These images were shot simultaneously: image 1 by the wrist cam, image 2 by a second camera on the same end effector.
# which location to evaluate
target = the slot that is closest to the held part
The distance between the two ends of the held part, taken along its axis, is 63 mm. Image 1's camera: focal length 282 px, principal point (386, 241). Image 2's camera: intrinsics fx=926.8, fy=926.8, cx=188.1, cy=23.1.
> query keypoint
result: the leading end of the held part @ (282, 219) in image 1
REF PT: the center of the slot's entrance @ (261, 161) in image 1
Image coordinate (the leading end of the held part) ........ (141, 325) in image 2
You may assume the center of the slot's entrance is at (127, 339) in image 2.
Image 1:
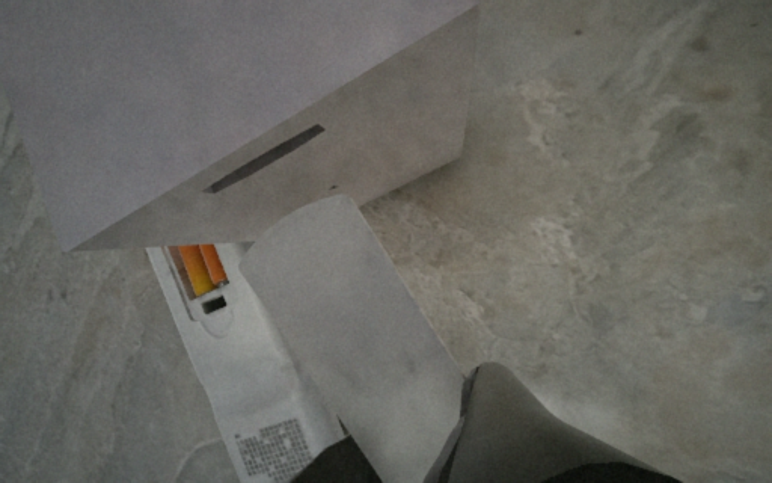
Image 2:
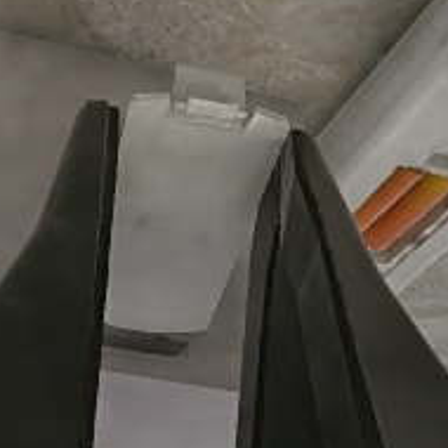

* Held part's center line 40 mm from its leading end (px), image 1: (404, 404)
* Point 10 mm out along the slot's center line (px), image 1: (282, 211)
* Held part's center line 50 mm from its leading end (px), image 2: (196, 155)
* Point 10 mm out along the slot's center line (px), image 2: (141, 321)
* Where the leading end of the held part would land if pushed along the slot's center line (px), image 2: (124, 347)
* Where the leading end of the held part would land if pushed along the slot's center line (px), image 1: (257, 158)

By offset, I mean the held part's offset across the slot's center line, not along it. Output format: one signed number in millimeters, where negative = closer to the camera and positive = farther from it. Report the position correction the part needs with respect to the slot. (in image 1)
2

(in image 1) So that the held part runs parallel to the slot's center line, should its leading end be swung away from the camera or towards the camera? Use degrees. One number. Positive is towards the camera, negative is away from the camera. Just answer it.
-4

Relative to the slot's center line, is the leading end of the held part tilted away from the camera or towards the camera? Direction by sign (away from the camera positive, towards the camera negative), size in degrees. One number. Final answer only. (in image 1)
-4

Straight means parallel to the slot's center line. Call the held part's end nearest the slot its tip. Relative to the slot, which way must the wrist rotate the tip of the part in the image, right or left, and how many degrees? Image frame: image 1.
Right, 11 degrees

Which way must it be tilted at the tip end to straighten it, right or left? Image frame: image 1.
right
